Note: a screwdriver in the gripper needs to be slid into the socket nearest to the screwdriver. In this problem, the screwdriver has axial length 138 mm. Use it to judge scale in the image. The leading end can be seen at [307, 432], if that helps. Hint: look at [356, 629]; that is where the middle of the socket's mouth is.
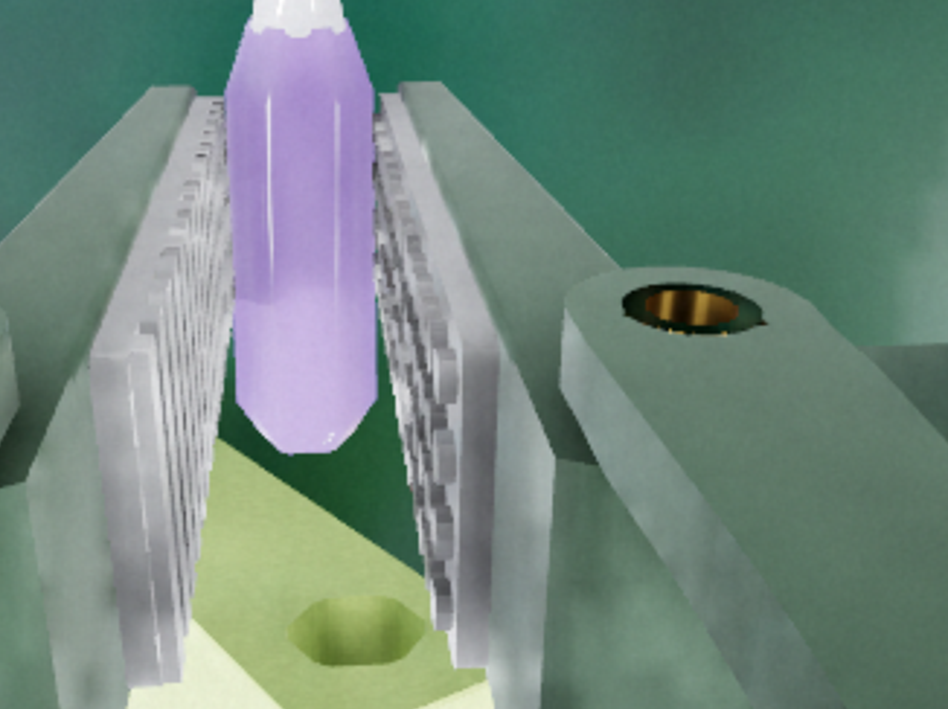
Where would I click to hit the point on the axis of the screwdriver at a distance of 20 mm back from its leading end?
[304, 277]
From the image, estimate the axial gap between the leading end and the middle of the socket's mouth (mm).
25.5
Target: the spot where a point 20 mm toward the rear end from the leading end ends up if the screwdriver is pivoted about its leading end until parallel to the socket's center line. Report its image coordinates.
[302, 268]
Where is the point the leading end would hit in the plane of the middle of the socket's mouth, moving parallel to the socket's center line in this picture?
[313, 621]
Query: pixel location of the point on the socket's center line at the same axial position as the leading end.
[353, 437]
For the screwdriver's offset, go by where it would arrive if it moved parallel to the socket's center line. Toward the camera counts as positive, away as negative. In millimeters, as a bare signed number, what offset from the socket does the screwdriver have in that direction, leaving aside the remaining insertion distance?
-2.2
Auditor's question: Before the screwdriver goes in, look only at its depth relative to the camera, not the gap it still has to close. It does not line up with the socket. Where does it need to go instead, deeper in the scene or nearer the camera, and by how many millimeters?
Nearer the camera, 2.2 mm
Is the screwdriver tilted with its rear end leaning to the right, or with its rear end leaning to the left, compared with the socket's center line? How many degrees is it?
1° right
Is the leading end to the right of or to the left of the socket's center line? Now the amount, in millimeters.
5.4 mm left
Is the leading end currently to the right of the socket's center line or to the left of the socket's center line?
Left
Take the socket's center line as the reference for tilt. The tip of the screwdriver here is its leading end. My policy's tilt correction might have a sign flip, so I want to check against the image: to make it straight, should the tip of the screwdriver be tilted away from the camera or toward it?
The tip should be tilted toward the camera.
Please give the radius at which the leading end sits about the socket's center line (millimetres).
5.8
